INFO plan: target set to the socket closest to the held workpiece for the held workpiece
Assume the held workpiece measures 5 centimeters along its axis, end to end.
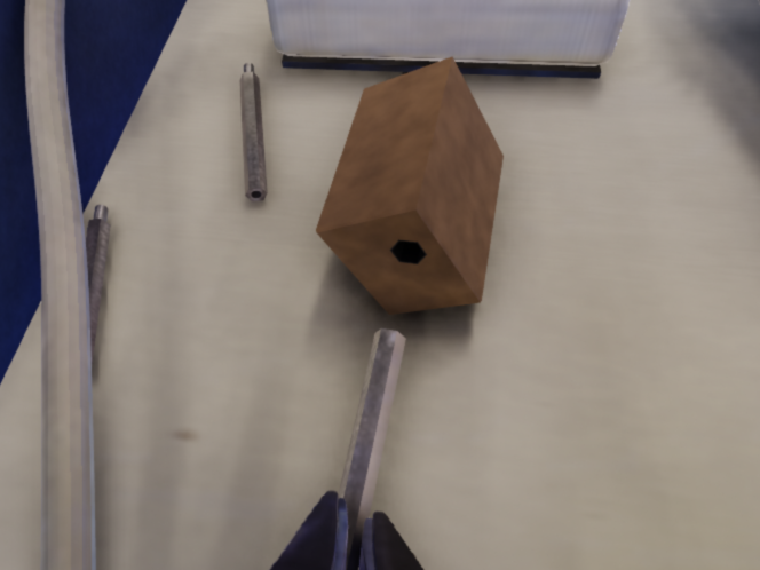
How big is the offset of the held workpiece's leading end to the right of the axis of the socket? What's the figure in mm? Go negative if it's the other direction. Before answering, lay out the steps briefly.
Leading end at x=390, y=335, socket at x=408, y=252
Gap along the axis ≈ 18.1 mm
Pushed straight in, it lands at x=409, y=254
Its miss has a component of 1.6 px to the right
Scale that way ≈ 5.33 px/mm
Offset = 1.6 / 5.33 = 0.3 mm
So: 0.3
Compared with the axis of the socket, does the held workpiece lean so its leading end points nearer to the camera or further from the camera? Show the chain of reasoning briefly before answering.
Leading end at x=390, y=335
30 mm back along its center line: x=352, y=512
If it were straight, that would be at x=350, y=506
The difference has a component of 7.0 px further from the camera
At about 1.67 px/mm, that's 7.0 / 1.67 = 4.2 mm
Its back end leans asin(4.2 / 30) = 8° that way, so its leading end points nearer to the camera
So: Nearer
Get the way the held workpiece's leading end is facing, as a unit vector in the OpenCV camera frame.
[0.21, -0.89, 0.40]
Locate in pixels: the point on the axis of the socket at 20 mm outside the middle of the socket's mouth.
x=386, y=343
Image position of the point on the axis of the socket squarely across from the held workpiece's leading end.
x=389, y=333
